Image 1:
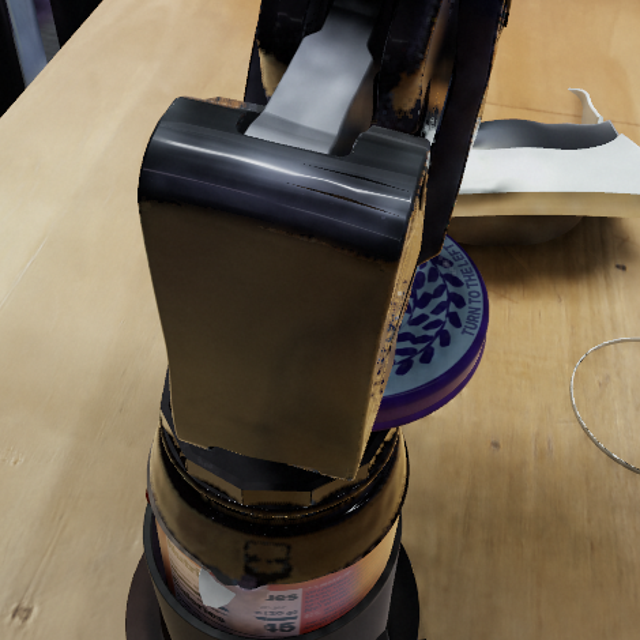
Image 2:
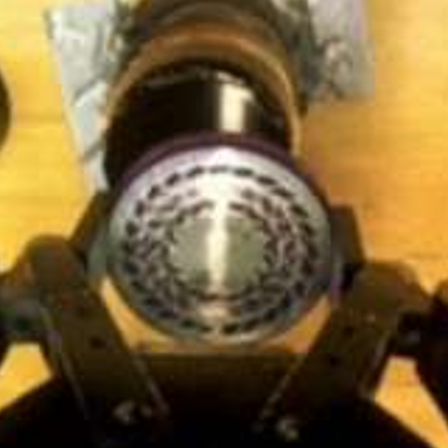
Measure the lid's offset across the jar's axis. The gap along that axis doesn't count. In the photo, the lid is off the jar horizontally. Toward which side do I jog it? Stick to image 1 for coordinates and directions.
The left side
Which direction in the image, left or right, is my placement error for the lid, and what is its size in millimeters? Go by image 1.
Right, 14.3 mm
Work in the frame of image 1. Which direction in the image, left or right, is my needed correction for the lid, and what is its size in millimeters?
Left, 14.3 mm
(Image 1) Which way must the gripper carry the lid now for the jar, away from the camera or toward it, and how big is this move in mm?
Toward the camera, 5.5 mm.
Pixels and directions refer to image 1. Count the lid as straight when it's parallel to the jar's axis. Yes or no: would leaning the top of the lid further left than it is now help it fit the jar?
no
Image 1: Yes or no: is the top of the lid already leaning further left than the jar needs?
yes
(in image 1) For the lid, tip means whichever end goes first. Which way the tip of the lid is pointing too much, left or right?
It points too much to the right.
